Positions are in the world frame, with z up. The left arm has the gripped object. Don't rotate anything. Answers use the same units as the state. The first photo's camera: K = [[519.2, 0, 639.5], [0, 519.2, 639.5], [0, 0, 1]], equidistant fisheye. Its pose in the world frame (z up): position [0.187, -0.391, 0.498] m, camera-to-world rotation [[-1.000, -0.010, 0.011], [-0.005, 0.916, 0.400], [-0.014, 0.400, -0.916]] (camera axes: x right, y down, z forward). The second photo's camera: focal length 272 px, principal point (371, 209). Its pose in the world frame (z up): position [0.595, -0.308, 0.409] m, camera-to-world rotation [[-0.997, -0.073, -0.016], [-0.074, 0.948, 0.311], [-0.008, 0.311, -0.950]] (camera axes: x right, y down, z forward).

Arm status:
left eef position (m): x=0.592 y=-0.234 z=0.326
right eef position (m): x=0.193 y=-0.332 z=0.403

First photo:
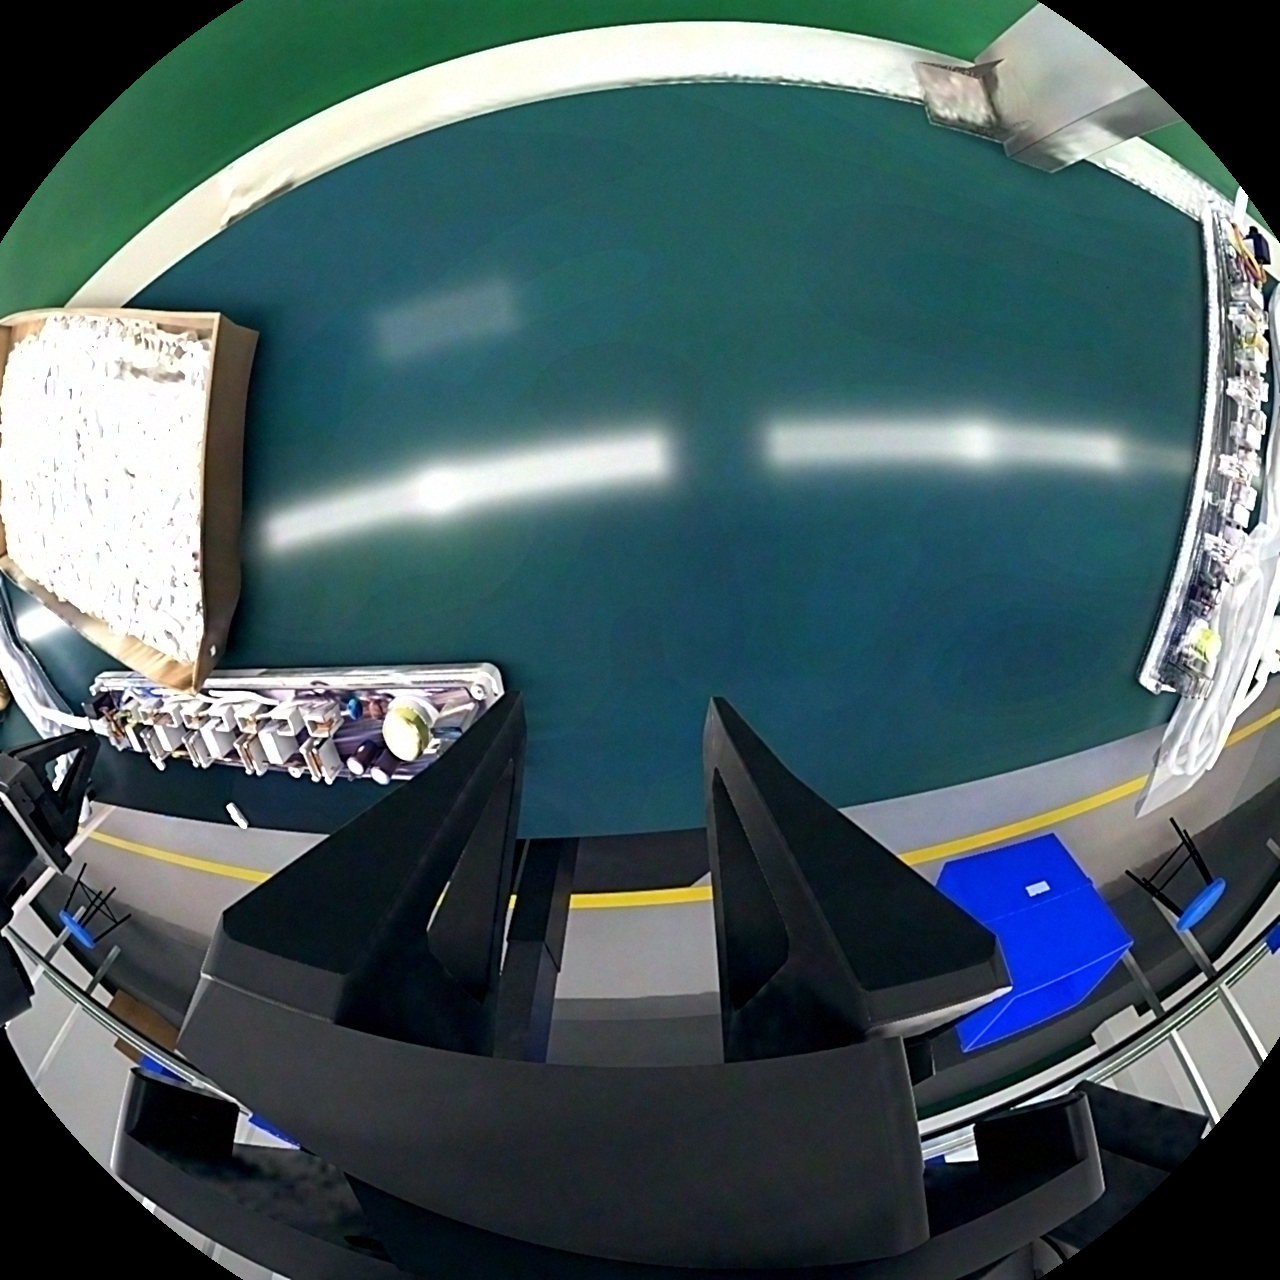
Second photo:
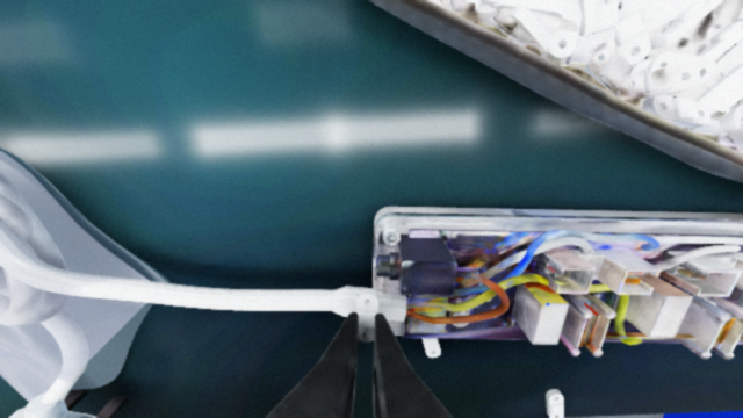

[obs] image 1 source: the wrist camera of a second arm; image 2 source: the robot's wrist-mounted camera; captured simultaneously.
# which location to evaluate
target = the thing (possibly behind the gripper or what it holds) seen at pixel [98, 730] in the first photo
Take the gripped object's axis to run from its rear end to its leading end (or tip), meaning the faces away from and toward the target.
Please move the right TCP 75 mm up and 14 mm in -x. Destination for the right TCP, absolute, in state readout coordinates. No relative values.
x=0.179 y=-0.332 z=0.478
